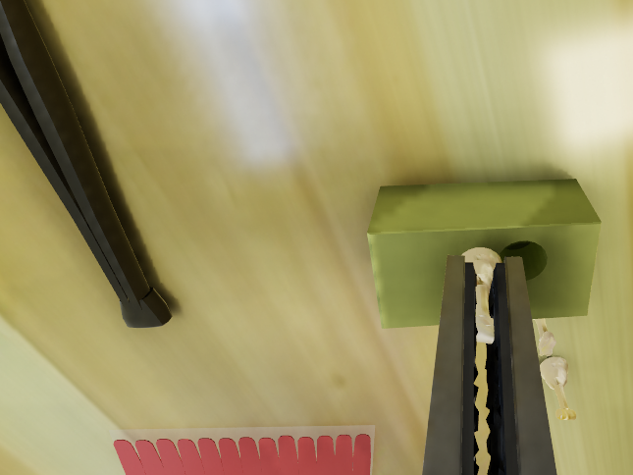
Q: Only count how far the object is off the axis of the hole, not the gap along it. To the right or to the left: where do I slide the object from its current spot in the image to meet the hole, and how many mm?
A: To the right, 11.4 mm
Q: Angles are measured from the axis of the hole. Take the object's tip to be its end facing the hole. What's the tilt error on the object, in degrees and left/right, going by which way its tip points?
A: 2° right
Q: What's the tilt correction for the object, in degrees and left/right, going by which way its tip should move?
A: 2° left
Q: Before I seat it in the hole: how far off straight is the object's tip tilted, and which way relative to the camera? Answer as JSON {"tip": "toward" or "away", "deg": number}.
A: {"tip": "away", "deg": 2}
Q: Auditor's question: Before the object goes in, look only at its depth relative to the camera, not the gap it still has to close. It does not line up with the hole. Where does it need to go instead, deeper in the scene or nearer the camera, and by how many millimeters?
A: Deeper in the scene, 4.5 mm
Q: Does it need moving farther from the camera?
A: Yes.
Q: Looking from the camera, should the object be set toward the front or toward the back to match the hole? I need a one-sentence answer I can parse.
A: It should be set toward the back.
